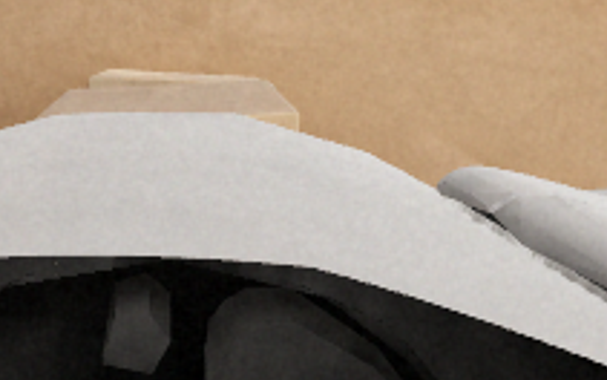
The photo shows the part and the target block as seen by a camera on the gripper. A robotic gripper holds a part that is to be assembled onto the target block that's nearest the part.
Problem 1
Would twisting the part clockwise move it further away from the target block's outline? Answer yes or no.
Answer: No
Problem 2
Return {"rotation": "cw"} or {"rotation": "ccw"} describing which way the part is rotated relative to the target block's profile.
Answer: {"rotation": "ccw"}
